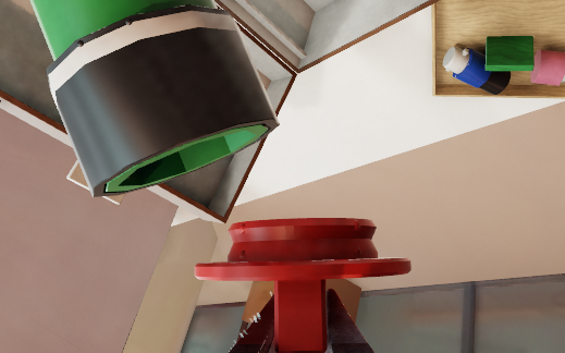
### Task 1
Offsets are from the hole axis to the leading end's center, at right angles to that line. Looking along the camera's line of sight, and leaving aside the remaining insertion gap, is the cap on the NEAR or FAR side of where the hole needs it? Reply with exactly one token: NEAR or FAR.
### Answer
NEAR
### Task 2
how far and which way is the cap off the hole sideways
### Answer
23.2 mm right
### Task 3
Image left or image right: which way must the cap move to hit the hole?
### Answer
Image left
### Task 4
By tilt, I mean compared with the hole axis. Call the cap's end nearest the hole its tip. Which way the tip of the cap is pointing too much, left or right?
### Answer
It points too much to the right.
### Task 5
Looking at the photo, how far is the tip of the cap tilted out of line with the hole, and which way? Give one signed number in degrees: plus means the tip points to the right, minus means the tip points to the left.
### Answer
22°
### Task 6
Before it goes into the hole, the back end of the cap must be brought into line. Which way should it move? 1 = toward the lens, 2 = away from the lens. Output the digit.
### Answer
2
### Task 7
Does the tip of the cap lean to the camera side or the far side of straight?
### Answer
It leans to the far side, by 5°.
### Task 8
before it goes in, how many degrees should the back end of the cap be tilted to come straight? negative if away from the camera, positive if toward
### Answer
-5°
